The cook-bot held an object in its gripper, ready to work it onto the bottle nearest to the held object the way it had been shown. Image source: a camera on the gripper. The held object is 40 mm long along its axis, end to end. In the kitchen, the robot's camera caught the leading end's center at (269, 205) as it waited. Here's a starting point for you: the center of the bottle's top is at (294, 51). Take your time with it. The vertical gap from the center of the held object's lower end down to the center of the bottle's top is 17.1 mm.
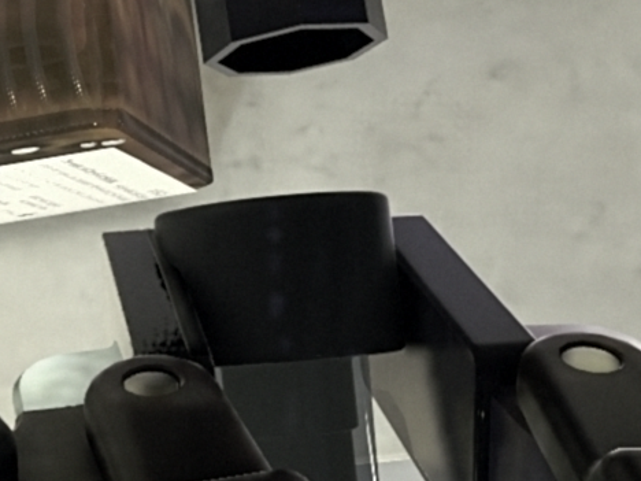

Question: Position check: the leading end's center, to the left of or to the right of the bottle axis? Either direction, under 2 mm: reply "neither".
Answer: left

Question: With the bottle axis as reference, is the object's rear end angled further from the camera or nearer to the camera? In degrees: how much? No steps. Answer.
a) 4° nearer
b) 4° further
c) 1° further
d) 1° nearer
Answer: b

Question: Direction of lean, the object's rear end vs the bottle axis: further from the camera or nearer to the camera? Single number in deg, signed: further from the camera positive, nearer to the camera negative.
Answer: 4
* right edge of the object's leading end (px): (388, 193)
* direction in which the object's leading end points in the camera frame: [-0.08, -0.99, 0.13]
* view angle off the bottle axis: 75°
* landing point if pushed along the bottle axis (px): (247, 58)
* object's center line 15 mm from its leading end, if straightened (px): (289, 339)
